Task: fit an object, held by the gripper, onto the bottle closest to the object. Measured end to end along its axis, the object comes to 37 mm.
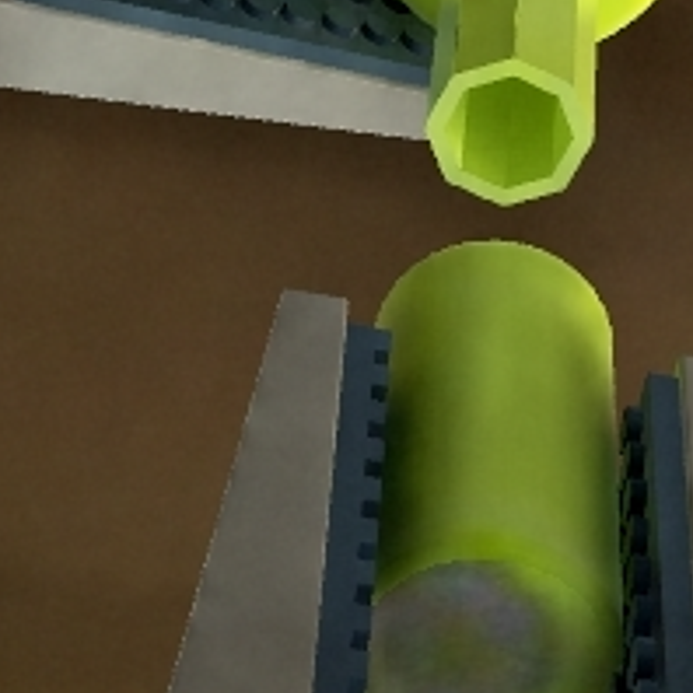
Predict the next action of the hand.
Shift the object 1.8 mm closer to the camera. Then push it straight on.

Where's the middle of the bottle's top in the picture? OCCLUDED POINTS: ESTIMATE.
(508, 132)

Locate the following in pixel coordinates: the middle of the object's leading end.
(493, 338)

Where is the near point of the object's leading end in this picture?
(499, 235)

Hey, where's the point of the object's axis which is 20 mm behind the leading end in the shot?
(487, 502)

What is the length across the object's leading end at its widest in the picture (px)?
238

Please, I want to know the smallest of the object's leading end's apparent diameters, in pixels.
200

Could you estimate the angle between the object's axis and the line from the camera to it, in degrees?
32

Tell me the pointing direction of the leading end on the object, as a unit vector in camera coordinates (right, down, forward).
[0.01, -0.54, 0.84]

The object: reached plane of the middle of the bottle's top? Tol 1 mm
No

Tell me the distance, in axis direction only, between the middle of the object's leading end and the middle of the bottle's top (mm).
26.5

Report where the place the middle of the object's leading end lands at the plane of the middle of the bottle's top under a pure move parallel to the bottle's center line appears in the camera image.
(505, 153)

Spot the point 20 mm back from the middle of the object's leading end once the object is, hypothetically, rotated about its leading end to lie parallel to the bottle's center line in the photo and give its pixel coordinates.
(482, 503)
